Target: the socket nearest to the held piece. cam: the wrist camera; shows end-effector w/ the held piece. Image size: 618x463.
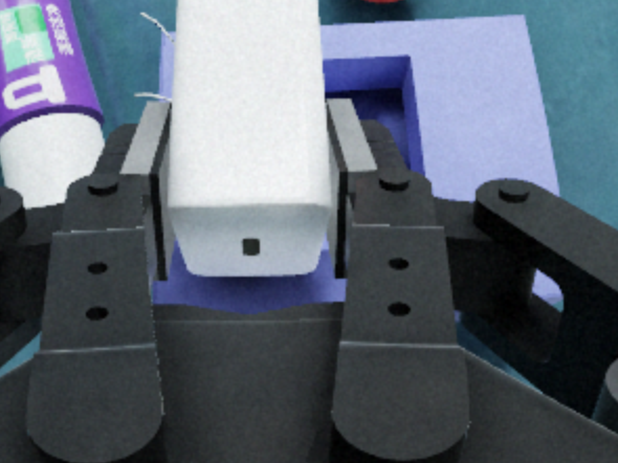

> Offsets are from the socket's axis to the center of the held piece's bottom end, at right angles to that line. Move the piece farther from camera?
Yes
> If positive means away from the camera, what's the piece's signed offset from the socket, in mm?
-10 mm
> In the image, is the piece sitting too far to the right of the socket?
No
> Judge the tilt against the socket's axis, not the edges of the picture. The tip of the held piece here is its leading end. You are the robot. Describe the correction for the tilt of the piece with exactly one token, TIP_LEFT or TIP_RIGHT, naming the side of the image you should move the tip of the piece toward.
TIP_RIGHT
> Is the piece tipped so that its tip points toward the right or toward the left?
Its tip points toward the left.
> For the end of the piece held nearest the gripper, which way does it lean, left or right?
right
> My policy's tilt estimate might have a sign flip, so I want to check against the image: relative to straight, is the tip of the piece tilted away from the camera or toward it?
The tip is tilted toward the camera.
